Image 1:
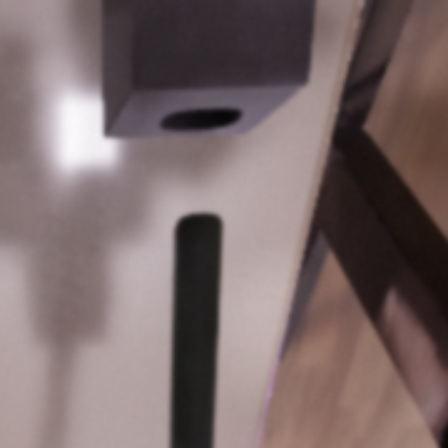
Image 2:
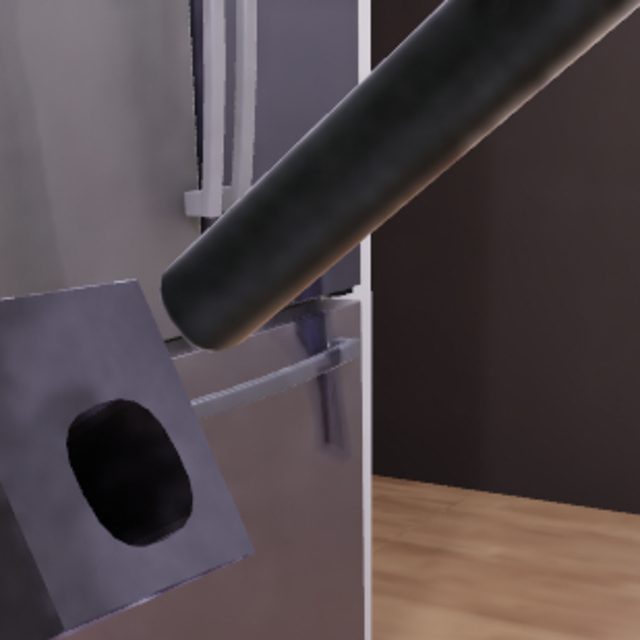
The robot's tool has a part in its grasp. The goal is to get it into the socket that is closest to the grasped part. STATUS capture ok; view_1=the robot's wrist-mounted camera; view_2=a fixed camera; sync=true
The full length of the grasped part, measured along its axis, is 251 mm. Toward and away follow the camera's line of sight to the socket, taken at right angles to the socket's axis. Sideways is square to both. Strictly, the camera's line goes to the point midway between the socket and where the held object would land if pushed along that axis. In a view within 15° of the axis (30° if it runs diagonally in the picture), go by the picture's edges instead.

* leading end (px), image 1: (198, 217)
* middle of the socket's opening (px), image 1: (200, 120)
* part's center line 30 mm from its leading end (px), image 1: (192, 414)
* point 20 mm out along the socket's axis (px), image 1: (195, 260)
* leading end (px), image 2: (194, 315)
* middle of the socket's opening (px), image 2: (132, 471)
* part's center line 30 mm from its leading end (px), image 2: (482, 56)
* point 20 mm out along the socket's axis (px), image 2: (298, 379)
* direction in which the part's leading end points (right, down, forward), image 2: [-0.60, 0.40, 0.70]
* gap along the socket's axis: 14.6 mm
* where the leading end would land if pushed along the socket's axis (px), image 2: (80, 389)
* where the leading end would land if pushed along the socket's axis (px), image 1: (202, 106)
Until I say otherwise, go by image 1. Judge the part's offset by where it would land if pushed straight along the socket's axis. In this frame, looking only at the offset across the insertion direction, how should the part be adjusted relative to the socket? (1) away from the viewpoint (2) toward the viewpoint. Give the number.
1
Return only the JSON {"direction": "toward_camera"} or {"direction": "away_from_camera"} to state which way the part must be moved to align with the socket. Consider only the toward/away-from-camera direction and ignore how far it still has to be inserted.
{"direction": "away_from_camera"}
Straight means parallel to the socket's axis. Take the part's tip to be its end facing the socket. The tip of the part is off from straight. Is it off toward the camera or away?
away
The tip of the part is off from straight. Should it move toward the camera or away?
toward
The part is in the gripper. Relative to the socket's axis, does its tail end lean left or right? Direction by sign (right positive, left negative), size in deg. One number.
1
